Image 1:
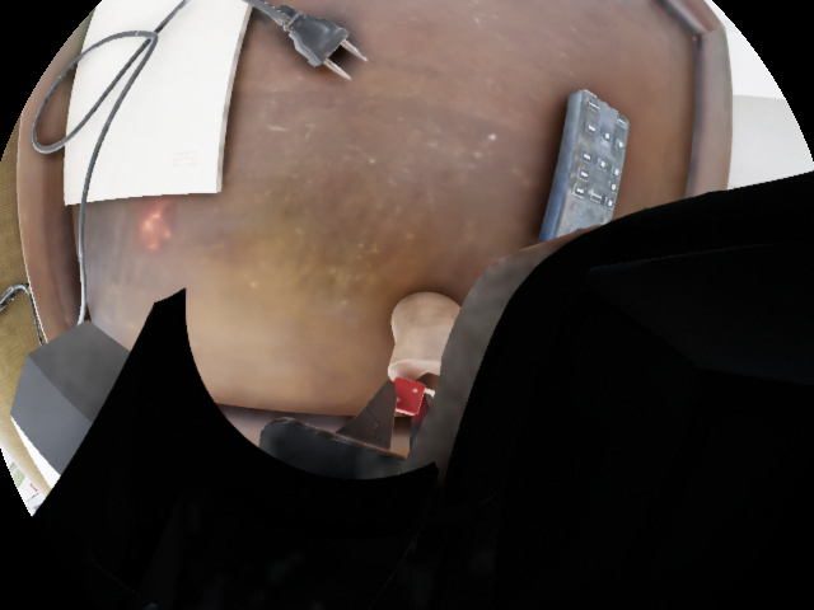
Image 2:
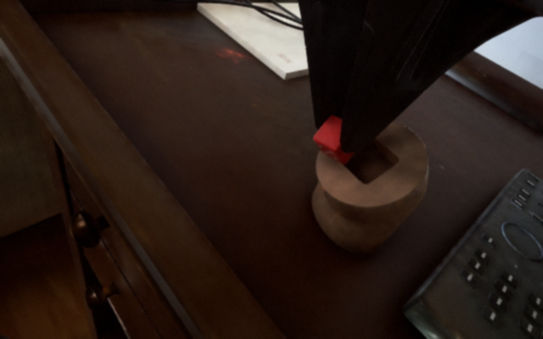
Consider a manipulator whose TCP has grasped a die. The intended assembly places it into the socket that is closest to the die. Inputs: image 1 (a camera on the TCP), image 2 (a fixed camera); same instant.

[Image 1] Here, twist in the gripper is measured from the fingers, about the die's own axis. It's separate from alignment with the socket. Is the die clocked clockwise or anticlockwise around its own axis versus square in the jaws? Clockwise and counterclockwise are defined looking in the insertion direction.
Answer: anticlockwise
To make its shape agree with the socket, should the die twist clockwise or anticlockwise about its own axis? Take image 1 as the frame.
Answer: clockwise
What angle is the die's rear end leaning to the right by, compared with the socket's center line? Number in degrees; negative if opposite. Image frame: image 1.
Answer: -3
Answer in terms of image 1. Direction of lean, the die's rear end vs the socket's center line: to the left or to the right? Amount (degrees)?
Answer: 3° left
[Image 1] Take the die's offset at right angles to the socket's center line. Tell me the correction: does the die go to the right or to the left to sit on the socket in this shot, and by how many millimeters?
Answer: To the right, 12.8 millimeters
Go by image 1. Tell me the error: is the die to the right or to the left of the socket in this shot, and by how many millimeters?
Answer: To the left, 12.8 millimeters
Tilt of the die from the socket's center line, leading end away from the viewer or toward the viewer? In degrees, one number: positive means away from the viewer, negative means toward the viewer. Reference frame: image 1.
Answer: -11
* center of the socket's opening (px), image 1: (437, 384)
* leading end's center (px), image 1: (409, 381)
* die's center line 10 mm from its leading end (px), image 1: (403, 402)
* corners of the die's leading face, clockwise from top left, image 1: (395, 375), (426, 384), (421, 388), (393, 379)
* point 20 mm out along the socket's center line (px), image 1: (428, 426)
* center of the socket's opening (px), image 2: (368, 159)
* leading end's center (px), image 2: (342, 147)
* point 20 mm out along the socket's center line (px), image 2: (363, 129)
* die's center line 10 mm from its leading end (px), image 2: (335, 136)
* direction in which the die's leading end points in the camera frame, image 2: [0.47, 0.44, 0.77]
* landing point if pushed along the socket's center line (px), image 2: (343, 150)
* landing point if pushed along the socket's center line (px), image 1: (410, 378)
